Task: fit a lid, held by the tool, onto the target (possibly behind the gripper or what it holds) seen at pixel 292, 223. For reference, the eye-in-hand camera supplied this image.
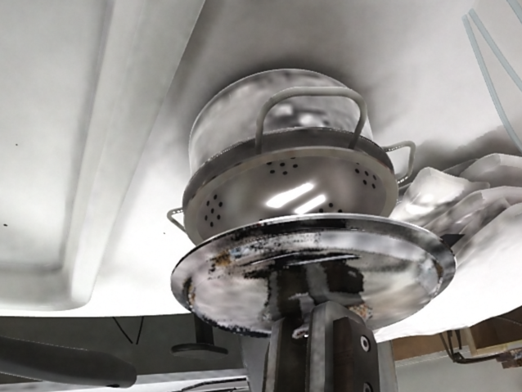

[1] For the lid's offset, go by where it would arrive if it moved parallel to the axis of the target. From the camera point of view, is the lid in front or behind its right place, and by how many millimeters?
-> In front, 29.7 mm
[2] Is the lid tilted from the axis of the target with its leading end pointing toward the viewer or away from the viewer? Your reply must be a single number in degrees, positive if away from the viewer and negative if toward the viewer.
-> 5.3
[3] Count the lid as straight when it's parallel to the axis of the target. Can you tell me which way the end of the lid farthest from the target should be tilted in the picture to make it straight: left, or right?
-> Right
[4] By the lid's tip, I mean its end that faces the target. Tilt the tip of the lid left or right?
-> Left
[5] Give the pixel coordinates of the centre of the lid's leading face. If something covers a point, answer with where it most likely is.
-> (311,292)
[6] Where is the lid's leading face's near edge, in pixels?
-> (301,213)
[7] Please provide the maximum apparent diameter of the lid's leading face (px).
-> 287
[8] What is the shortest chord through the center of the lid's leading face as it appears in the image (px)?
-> 116
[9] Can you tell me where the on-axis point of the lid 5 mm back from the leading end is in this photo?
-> (312,305)
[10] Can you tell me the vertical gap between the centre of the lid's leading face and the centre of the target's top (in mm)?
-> 44.9
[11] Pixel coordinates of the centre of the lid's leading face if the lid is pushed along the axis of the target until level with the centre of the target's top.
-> (292,186)
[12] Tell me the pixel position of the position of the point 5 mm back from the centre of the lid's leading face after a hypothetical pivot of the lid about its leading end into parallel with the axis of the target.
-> (314,305)
